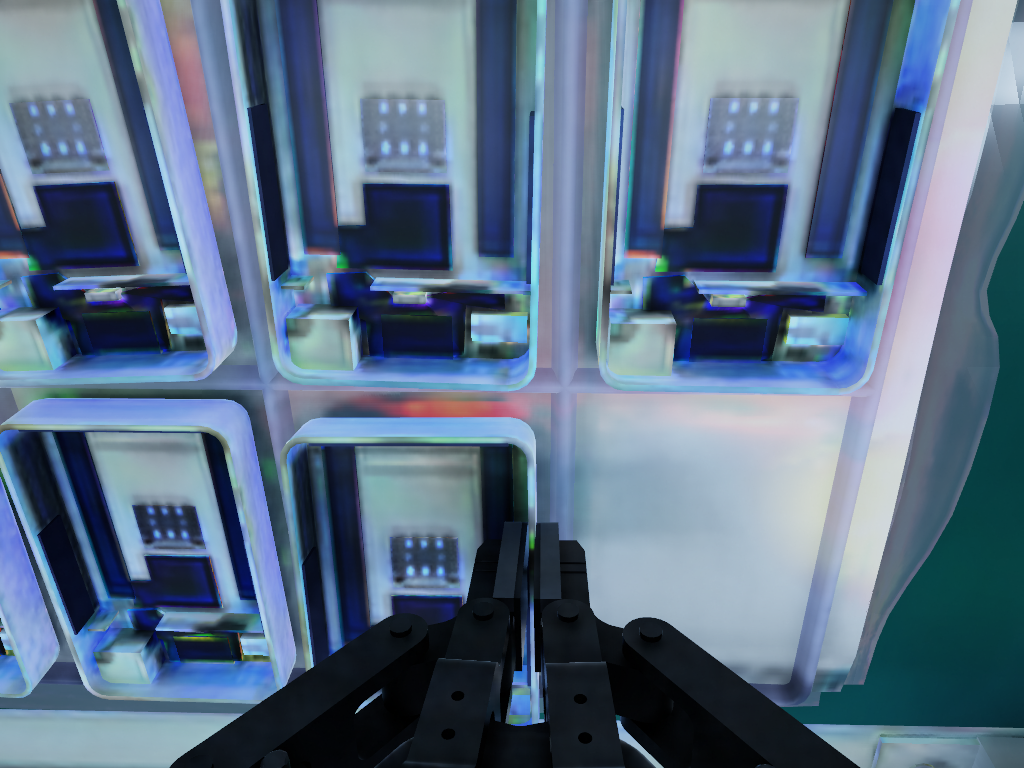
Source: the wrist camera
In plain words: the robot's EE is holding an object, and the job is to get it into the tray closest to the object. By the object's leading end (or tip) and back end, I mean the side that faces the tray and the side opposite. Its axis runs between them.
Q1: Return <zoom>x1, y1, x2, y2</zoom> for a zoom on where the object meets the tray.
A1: <zoom>200, 208, 760, 768</zoom>
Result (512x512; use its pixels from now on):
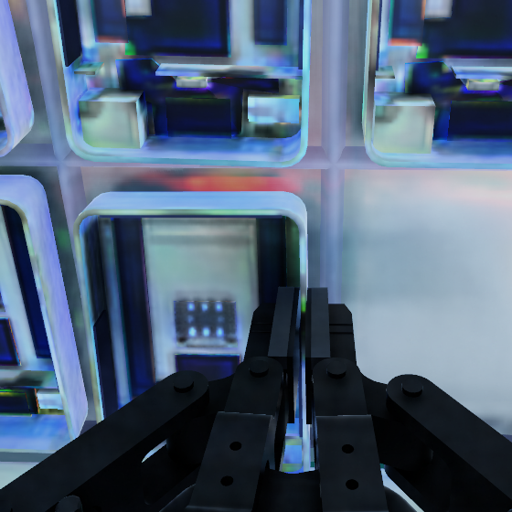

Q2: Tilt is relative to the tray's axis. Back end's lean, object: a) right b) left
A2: b

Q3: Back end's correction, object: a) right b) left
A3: a

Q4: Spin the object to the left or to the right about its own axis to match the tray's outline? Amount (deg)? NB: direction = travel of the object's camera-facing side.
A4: right, 1 degree

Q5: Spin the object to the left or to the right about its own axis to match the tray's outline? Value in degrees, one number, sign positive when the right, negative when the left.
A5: 1

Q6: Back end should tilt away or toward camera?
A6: away

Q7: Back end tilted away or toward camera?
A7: toward

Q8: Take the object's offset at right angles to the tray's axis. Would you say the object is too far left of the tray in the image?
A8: No

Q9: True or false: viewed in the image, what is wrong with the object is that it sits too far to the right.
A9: True

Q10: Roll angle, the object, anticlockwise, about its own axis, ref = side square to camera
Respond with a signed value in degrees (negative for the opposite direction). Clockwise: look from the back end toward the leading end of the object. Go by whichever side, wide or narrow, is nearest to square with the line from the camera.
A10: 18

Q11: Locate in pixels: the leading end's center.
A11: [207, 338]

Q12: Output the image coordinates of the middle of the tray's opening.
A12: [208, 320]

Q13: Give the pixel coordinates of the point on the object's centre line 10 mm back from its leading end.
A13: [202, 355]

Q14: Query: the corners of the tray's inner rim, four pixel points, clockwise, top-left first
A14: [65, 166], [329, 168], [324, 445], [113, 439]

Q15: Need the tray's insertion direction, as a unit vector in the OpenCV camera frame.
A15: [0.05, -0.44, 0.90]

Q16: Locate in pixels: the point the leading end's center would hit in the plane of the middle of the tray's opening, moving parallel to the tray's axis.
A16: [211, 321]

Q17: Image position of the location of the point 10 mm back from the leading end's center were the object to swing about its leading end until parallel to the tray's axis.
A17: [203, 359]
